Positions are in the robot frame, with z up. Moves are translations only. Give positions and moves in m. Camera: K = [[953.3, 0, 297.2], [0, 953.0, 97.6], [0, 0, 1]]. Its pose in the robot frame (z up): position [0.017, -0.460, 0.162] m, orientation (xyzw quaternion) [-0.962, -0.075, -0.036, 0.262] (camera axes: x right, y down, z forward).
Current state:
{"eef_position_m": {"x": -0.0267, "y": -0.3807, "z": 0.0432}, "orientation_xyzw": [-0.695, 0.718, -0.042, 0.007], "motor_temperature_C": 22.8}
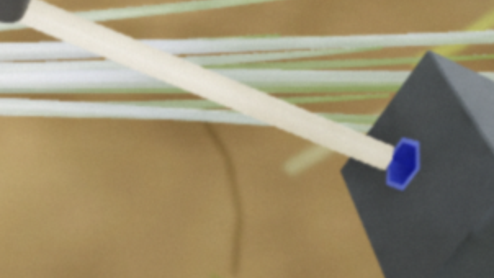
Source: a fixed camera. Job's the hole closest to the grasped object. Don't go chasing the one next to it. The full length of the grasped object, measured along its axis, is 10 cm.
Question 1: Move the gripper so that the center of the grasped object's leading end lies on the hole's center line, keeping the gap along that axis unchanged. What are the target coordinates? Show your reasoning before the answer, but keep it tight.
Now at {"x": -0.0267, "y": -0.3807, "z": 0.0432}
Move by {"x": 0.0000, "y": 0.0001, "z": 0.0001}
x: -0.0267 + 0.0000 = -0.0267
y: -0.3807 + 0.0001 = -0.3806
z: 0.0432 + 0.0001 = 0.0433
Answer: {"x": -0.0267, "y": -0.3806, "z": 0.0433}
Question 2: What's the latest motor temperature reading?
22.8 C
